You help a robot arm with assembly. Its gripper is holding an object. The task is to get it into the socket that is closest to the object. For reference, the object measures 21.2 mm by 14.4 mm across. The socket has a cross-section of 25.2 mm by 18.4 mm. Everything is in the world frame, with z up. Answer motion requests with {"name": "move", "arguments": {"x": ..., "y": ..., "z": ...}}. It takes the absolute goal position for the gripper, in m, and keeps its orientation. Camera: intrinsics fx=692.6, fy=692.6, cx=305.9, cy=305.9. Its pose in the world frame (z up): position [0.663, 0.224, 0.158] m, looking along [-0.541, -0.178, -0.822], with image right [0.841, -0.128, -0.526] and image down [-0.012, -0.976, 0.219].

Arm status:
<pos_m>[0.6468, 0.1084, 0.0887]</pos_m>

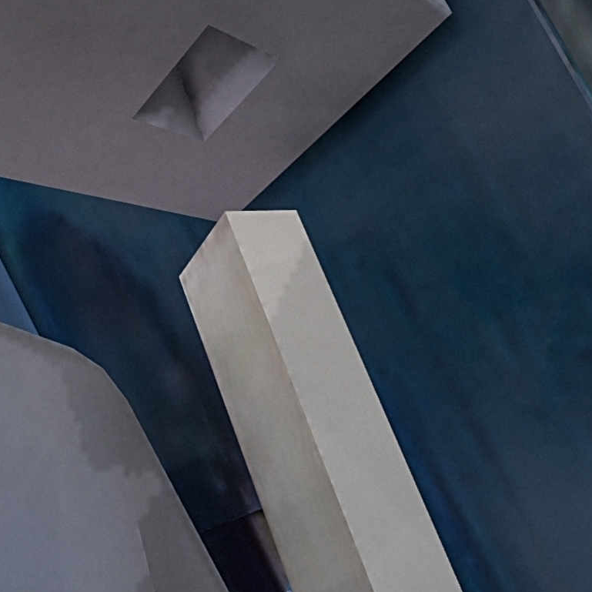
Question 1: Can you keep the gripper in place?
{"name": "move", "arguments": {"x": 0.6468, "y": 0.1084, "z": 0.0887}}

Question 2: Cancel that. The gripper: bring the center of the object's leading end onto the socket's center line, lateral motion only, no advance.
{"name": "move", "arguments": {"x": 0.6518, "y": 0.1109, "z": 0.0875}}
